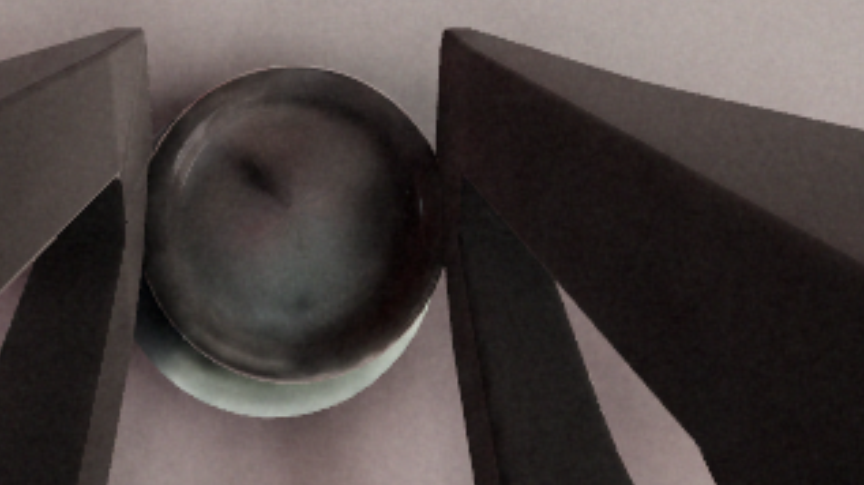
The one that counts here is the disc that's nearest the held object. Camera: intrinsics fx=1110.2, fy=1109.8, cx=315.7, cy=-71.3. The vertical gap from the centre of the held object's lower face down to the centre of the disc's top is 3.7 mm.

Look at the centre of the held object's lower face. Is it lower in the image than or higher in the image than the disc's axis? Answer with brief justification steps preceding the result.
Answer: Lower end at [294, 219], disc at [274, 235]
Gap along the axis ≈ 3.7 mm
Pushed straight on, it lands at [294, 227]
Its miss has a component of 8.6 px toward the top of the picture
Scale that way ≈ 11.28 px/mm
Offset = 8.6 / 11.28 = 0.8 mm
So: higher
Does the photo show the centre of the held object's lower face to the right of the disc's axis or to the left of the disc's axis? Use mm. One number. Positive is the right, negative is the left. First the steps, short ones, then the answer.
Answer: Lower end at [294, 219], disc at [274, 235]
Gap along the axis ≈ 3.7 mm
Pushed straight on, it lands at [294, 227]
Its miss has a component of 19.7 px to the right
Scale that way ≈ 11.07 px/mm
Offset = 19.7 / 11.07 = 1.8 mm
So: 1.8
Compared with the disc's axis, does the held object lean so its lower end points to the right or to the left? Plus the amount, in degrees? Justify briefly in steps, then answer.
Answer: Lower end at [294, 219]
10 mm back along its center line: [292, 189]
If it were straight, that would be at [293, 194]
The difference has a component of 1.1 px to the left
At about 12.58 px/mm, that's 1.1 / 12.58 = 0.1 mm
Its rear end leans asin(0.1 / 10) = 1° that way, so its lower end points to the right
So: right, 1 degree
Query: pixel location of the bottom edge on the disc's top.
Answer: [271, 414]
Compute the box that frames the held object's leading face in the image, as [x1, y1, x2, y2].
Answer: [140, 74, 446, 383]
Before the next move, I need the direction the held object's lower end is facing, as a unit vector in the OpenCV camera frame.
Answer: [0.00, 0.47, 0.88]
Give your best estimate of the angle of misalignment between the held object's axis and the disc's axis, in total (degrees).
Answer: 2 degrees
